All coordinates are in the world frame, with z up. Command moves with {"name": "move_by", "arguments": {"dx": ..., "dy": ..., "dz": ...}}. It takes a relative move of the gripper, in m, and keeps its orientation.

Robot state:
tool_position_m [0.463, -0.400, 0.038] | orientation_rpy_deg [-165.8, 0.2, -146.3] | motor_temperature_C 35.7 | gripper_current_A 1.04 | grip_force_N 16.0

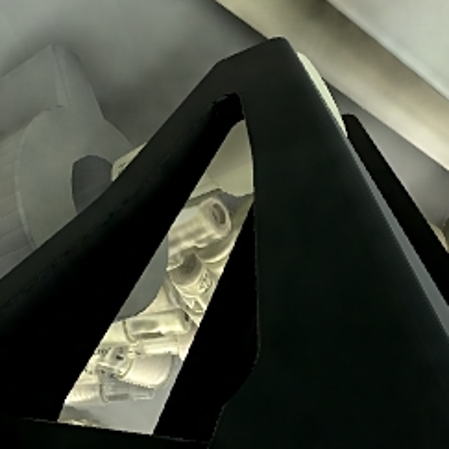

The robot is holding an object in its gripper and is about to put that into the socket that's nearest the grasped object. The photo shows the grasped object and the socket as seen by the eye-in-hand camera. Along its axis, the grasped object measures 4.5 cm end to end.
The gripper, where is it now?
[0.463, -0.400, 0.038]
